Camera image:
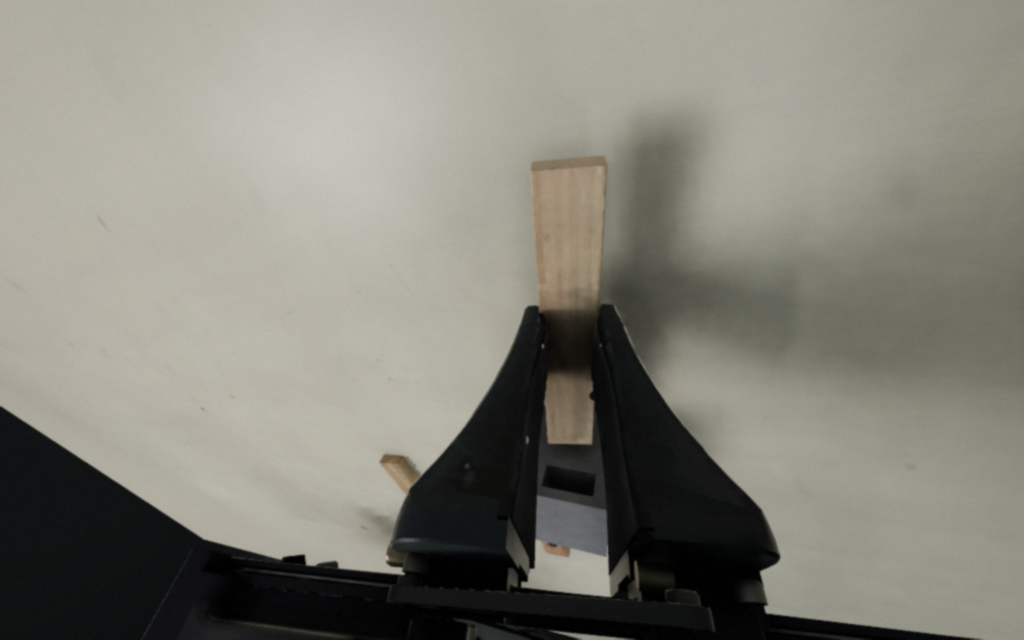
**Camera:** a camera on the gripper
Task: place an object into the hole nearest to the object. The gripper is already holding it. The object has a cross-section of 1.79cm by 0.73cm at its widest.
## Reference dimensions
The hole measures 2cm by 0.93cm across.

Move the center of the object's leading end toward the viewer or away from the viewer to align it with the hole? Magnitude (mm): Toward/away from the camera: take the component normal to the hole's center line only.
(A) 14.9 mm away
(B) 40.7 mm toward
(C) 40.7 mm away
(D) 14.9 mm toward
D
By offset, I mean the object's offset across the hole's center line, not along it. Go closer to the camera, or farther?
Closer.
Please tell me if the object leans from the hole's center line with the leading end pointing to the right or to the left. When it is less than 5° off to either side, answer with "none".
none
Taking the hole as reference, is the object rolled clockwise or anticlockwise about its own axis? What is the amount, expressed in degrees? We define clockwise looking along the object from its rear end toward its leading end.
anticlockwise, 10.6°
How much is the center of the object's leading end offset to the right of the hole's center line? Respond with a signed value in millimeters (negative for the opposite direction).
1.2
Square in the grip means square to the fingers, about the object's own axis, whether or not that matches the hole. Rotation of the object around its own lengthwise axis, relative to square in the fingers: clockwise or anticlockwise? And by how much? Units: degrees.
anticlockwise, 1.2°
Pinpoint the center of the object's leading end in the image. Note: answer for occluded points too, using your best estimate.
[569, 436]
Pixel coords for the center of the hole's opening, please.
[568, 480]
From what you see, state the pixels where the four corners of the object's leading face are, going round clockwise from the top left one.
[548, 429], [591, 429], [592, 445], [547, 444]
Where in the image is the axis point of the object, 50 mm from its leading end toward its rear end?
[568, 346]
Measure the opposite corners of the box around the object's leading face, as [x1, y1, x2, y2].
[547, 429, 592, 445]
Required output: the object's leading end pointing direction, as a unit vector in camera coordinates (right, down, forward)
[0.10, 0.79, 0.60]
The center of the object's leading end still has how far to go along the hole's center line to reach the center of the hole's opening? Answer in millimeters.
7.1 mm
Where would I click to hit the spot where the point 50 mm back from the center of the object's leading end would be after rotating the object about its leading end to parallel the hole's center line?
[565, 346]
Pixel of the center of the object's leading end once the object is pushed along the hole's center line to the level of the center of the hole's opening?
[570, 447]
